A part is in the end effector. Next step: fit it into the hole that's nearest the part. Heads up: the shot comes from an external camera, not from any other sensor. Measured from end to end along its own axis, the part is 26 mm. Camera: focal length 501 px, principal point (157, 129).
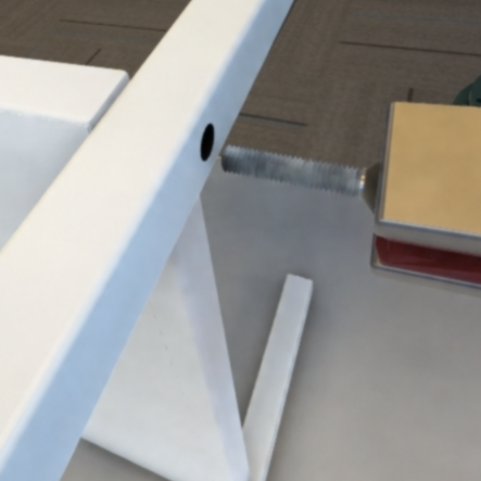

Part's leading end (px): (224, 157)
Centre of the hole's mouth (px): (207, 142)
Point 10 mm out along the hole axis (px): (267, 152)
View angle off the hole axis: 72 degrees
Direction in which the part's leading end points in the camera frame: [-0.89, -0.15, 0.42]
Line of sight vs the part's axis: 73 degrees
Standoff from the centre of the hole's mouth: 2 mm
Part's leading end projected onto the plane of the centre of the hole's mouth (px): (213, 155)

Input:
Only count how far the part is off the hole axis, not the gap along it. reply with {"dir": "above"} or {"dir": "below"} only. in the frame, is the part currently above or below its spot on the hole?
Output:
{"dir": "below"}

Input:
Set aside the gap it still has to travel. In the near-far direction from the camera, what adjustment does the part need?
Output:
Move it nearer the camera.

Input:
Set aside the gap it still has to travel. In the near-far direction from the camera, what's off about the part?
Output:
It's too far from the camera.
